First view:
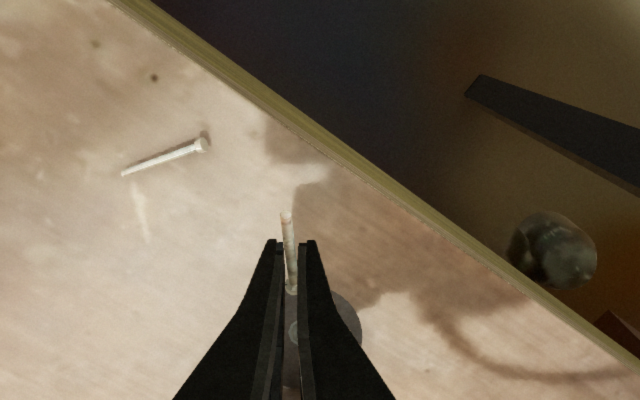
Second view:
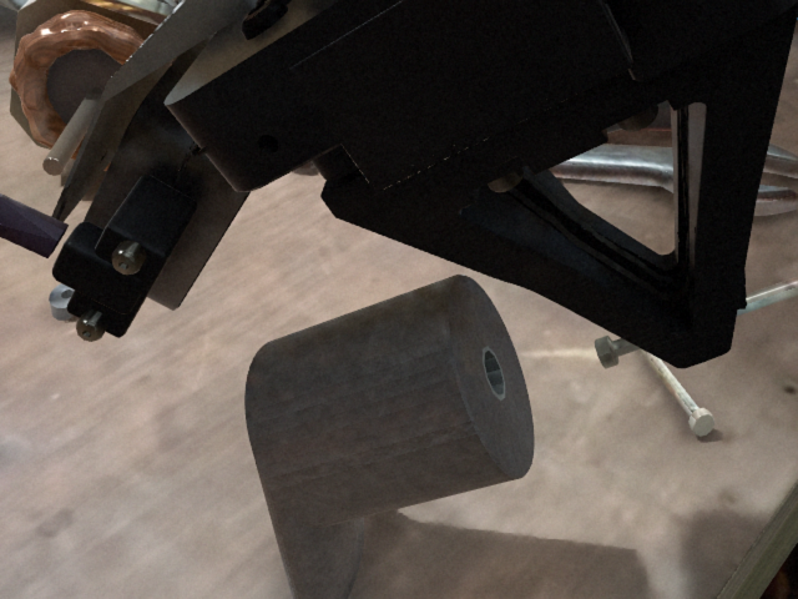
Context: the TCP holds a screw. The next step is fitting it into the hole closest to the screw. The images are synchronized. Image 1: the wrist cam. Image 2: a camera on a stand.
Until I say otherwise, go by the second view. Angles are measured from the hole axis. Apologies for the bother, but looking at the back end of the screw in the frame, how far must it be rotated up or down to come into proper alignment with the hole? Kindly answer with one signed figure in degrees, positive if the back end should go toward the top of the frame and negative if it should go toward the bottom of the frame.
-2.5°
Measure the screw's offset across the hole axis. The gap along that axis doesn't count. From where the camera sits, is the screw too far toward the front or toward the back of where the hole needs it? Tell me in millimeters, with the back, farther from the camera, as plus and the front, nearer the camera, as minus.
+6 mm
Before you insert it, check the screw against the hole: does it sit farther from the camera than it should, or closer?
Farther
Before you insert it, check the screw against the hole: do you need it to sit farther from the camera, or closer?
Closer
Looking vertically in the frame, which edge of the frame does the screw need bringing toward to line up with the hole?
The top edge
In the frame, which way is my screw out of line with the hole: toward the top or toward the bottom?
bottom
